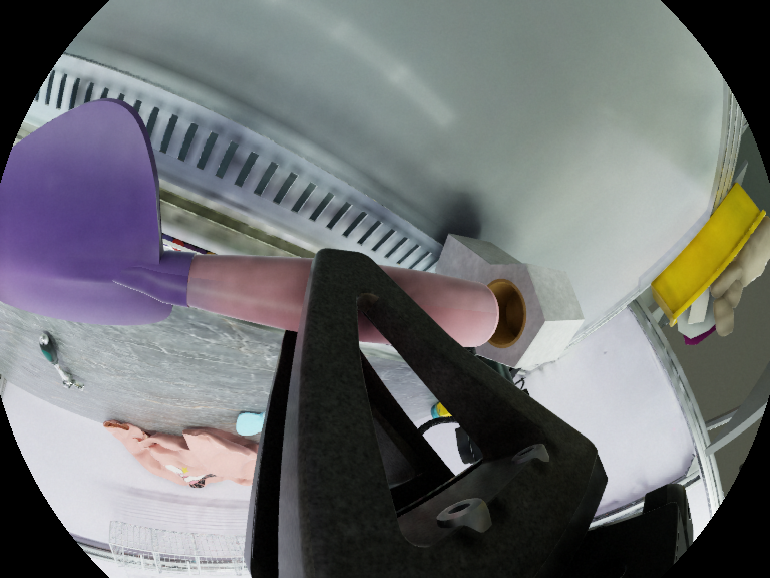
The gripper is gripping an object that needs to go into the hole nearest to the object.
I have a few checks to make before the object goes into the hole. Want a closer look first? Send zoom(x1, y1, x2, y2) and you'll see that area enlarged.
zoom(140, 108, 610, 578)
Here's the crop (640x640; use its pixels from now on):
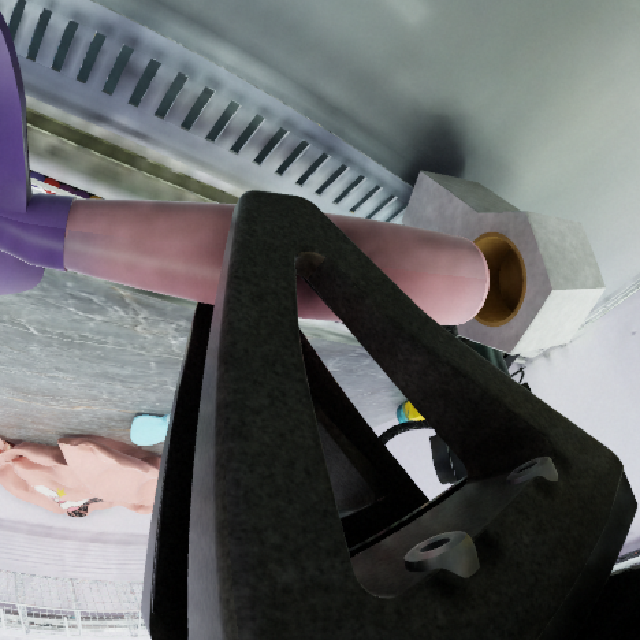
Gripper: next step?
Swing the object's back end 11 deg away from the camera, pivoting on its leading end. Then push it straight in.
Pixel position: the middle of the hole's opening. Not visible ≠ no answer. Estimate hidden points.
[490, 279]
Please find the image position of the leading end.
[456, 278]
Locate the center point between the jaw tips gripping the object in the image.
[251, 254]
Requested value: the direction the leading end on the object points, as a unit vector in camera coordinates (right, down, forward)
[0.83, 0.08, 0.56]
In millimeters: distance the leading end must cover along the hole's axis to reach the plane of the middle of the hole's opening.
16 mm
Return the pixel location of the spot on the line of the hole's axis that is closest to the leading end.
[456, 278]
